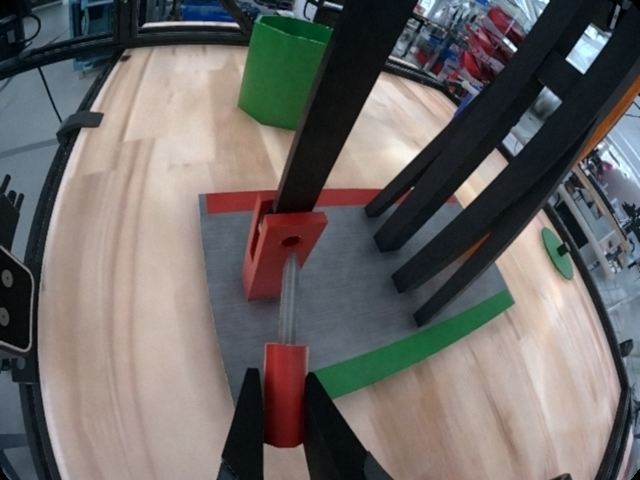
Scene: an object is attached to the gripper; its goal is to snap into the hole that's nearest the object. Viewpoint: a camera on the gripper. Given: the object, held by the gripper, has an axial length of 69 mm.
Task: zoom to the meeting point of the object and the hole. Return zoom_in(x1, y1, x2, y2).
zoom_in(240, 220, 380, 360)
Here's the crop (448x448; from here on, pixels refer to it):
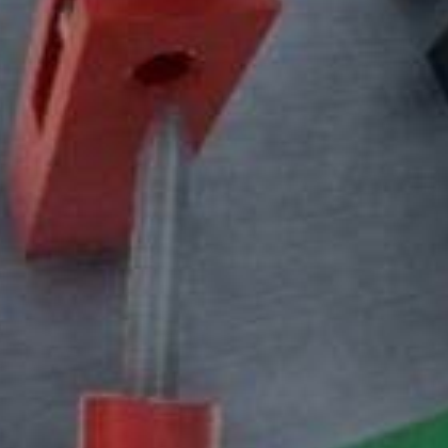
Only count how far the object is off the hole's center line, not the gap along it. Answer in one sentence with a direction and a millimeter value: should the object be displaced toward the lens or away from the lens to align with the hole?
It should be displaced 2.1 mm toward the lens.
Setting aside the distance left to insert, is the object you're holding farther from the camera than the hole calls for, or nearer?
Farther
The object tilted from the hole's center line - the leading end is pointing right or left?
Right
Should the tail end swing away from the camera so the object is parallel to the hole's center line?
No
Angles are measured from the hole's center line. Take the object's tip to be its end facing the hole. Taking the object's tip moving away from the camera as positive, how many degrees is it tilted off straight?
-8°
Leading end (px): (169, 105)
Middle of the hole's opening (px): (164, 74)
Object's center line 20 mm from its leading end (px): (156, 279)
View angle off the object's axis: 73 deg
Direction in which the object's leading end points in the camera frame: [0.04, -0.94, 0.35]
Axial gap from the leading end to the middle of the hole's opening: 2.9 mm
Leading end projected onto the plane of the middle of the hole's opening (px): (162, 84)
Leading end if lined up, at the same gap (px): (171, 96)
